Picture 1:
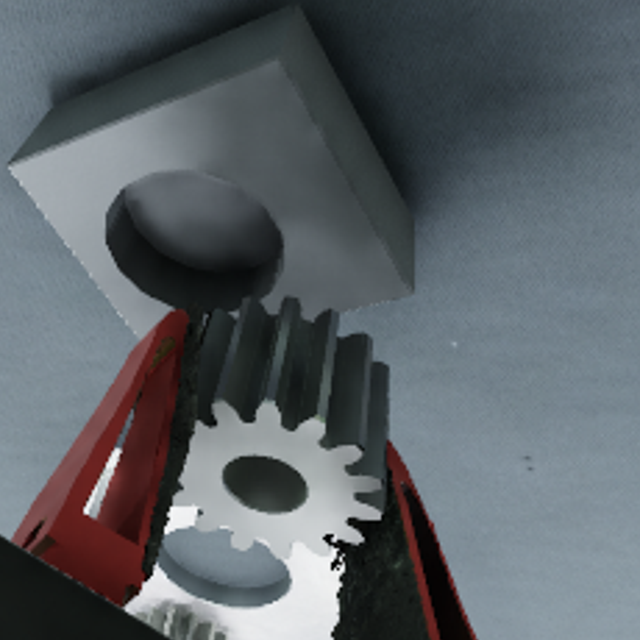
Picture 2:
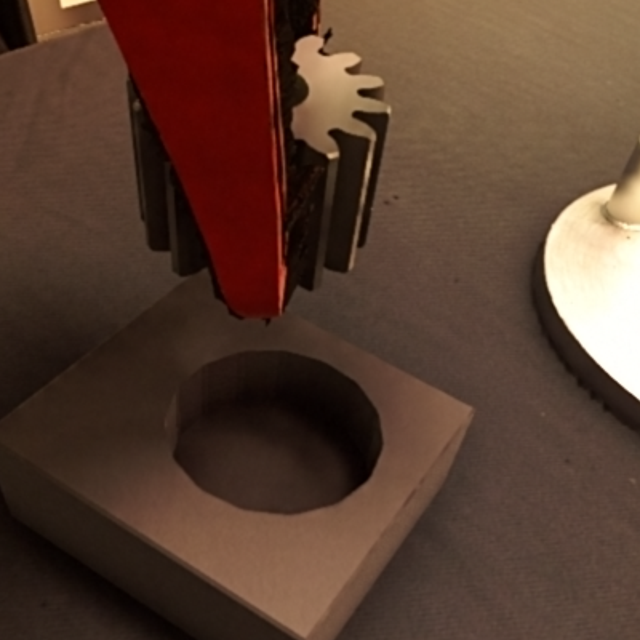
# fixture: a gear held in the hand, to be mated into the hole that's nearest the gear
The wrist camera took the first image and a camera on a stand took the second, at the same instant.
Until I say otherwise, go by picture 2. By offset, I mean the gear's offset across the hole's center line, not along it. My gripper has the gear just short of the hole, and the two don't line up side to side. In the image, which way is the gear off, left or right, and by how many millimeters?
Left, 7 mm
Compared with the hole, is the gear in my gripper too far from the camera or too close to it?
It's too far from the camera.
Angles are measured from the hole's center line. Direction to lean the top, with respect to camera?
Away from the camera.
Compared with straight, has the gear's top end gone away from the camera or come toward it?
Toward
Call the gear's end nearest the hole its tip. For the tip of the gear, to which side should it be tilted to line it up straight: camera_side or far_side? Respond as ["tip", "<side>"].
["tip", "camera_side"]
